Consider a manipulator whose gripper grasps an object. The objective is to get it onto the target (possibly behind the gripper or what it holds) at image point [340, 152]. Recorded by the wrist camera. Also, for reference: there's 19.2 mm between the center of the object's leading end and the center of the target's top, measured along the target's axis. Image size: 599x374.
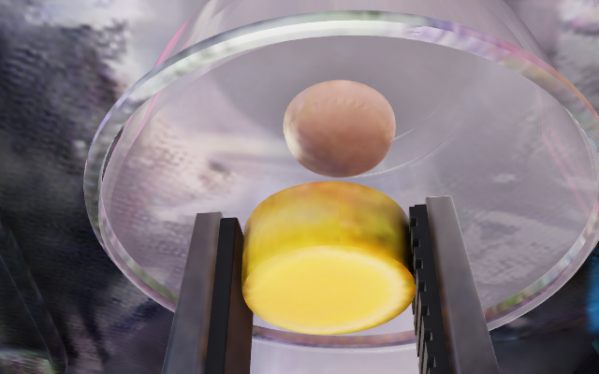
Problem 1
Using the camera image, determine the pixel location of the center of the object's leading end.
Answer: (327, 231)
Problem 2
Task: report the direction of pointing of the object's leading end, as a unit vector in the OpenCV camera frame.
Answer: [0.03, -0.76, 0.65]
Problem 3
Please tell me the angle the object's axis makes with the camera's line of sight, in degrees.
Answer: 53.3
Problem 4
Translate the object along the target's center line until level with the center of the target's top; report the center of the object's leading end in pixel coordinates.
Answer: (327, 159)
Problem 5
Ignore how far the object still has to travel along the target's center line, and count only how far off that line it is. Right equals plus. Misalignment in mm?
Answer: -2.9 mm
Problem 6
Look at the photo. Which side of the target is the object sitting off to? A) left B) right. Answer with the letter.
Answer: A
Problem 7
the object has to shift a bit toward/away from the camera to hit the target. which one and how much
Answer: toward, 2.1 mm
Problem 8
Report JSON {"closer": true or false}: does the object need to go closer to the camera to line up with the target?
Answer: {"closer": true}
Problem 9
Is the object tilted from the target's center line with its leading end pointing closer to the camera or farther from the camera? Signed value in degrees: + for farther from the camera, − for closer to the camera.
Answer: 0.5
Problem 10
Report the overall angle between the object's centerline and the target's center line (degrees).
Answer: 0.5
